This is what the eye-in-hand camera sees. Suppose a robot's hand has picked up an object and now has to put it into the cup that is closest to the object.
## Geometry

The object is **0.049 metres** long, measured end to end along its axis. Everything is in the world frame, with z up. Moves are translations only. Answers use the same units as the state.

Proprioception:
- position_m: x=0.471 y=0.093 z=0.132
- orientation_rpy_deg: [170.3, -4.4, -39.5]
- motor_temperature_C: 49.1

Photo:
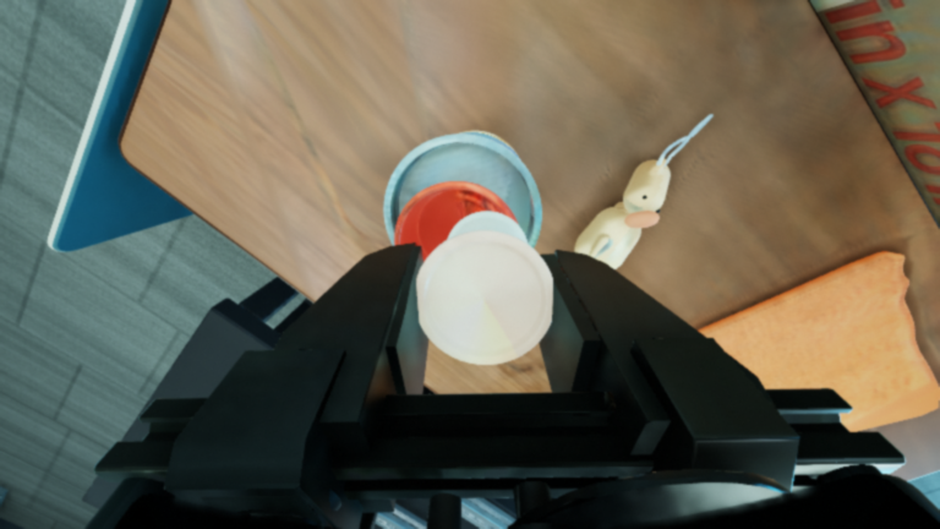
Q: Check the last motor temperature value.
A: 49.1 C
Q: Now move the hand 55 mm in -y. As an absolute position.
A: x=0.471 y=0.038 z=0.132
